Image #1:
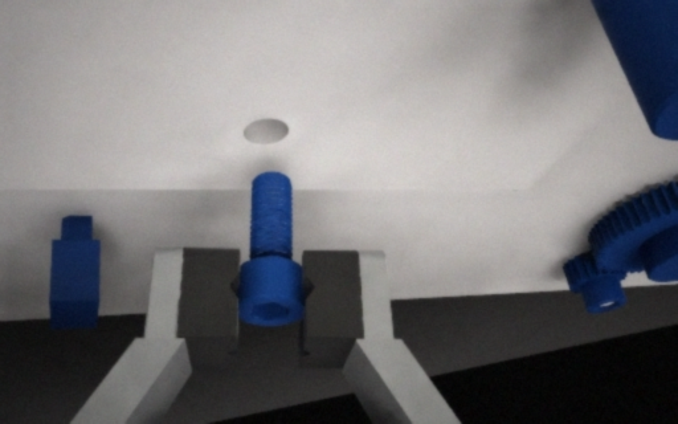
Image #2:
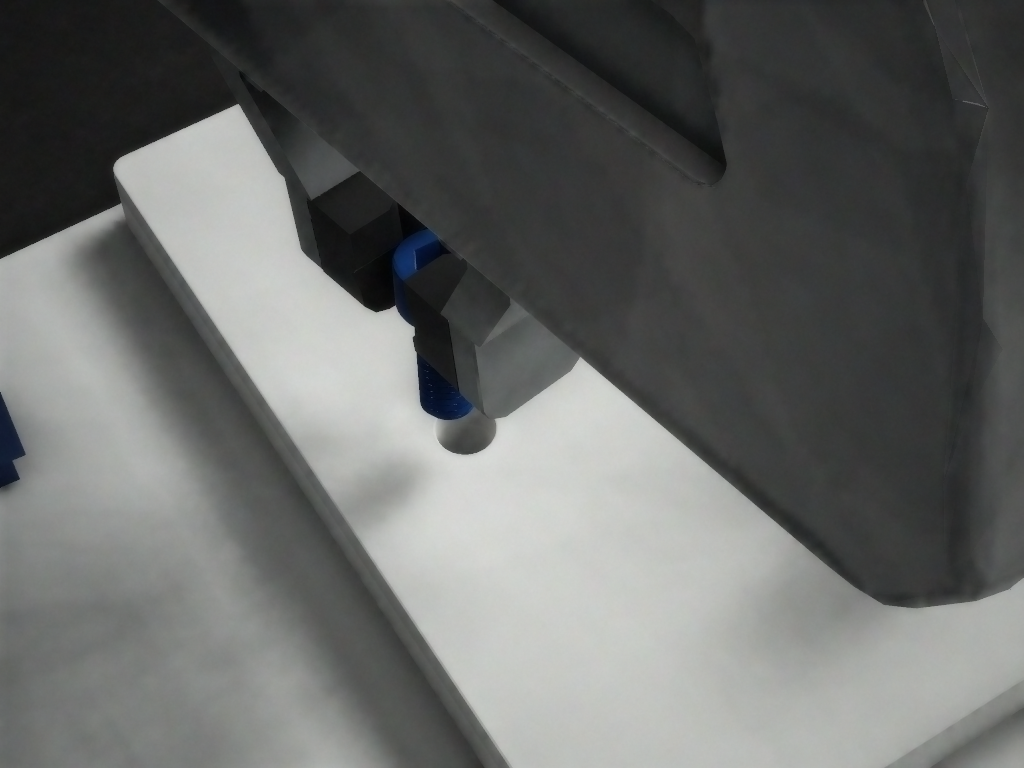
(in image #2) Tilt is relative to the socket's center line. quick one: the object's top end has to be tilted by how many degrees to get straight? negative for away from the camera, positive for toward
+8.9°
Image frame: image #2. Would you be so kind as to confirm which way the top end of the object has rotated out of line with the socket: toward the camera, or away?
Away
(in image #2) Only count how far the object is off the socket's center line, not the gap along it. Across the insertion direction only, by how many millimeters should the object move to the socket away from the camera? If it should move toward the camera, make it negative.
+1.9 mm
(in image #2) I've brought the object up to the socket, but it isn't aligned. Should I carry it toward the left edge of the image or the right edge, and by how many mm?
The right edge, 2.3 mm
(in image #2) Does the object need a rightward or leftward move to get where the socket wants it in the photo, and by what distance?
Rightward, 2.3 mm
